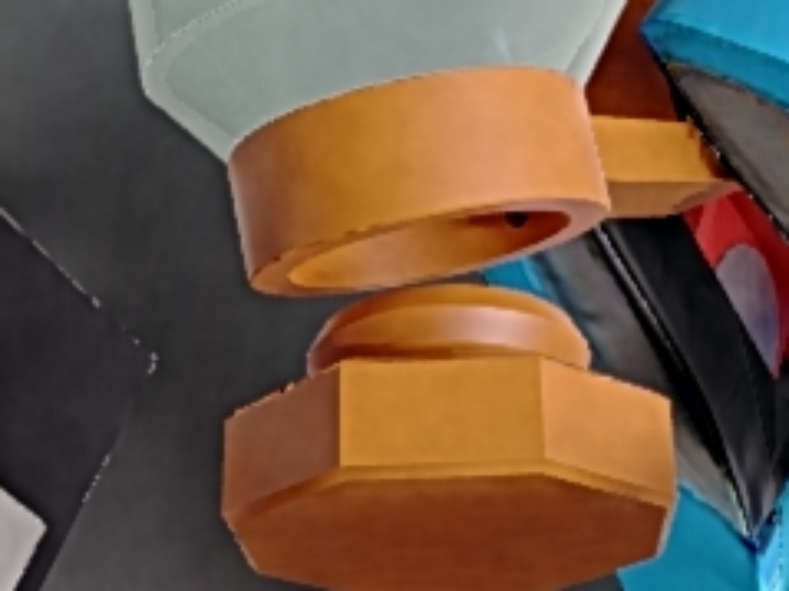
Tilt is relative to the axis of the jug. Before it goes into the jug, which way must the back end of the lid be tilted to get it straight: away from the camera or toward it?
The back end must be tilted 18° away from the camera.
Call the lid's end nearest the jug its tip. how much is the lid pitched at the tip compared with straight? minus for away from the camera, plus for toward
-18°
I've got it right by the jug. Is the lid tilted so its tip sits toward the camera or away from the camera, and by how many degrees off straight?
Tip away from the camera, 18°
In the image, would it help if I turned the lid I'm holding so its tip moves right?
No
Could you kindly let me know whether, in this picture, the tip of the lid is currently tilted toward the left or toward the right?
The tip is tilted toward the right.
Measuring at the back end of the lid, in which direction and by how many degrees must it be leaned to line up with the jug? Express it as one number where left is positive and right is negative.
-9°
